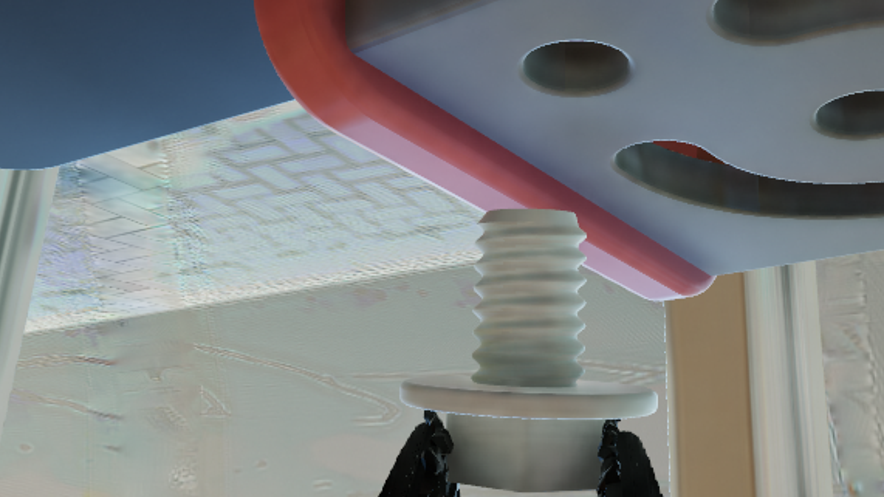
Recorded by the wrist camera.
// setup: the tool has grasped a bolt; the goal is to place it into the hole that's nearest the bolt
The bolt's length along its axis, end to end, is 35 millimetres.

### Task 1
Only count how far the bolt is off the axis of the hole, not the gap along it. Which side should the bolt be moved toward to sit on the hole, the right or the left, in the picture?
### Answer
right

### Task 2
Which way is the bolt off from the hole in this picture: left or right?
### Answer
left

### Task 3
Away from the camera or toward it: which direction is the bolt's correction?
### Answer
Away from the camera.

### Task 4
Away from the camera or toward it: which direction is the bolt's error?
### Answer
Toward the camera.

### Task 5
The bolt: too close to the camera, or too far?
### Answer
Too close

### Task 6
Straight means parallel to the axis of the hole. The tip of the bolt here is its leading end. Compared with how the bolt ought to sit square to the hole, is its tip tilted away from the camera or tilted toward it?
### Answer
Toward it

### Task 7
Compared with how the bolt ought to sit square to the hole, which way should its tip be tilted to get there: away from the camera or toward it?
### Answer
Away from the camera

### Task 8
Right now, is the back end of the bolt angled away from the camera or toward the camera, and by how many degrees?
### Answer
Away from the camera, 15.1 degrees
